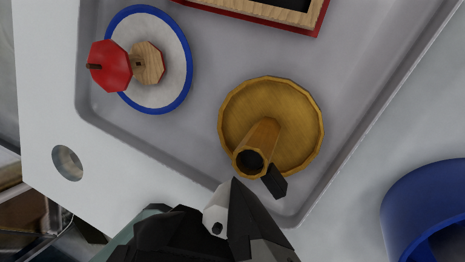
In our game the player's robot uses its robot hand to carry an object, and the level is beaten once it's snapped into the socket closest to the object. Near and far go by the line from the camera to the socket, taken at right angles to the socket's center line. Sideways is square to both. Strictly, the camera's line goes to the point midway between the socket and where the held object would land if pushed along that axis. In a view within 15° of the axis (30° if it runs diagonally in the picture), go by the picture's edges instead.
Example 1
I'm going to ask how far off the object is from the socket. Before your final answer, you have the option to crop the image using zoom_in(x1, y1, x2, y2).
zoom_in(170, 120, 300, 250)
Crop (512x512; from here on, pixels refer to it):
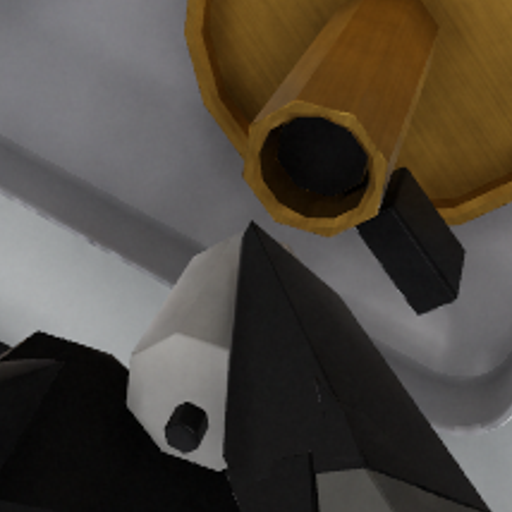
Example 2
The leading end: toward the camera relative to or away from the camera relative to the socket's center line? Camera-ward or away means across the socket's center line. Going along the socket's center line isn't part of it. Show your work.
Leading end at x=258, y=283, socket at x=312, y=171
Gap along the axis ≈ 33.8 mm
Pushed straight in, it lands at x=321, y=163
Its miss has a component of 11.2 px toward the camera
Scale that way ≈ 5.38 px/mm
Offset = 11.2 / 5.38 = 2.1 mm
=> Toward
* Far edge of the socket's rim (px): x=288, y=215
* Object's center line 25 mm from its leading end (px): x=187, y=424
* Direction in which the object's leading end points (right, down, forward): [0.29, -0.32, 0.90]
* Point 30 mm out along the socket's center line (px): x=256, y=275
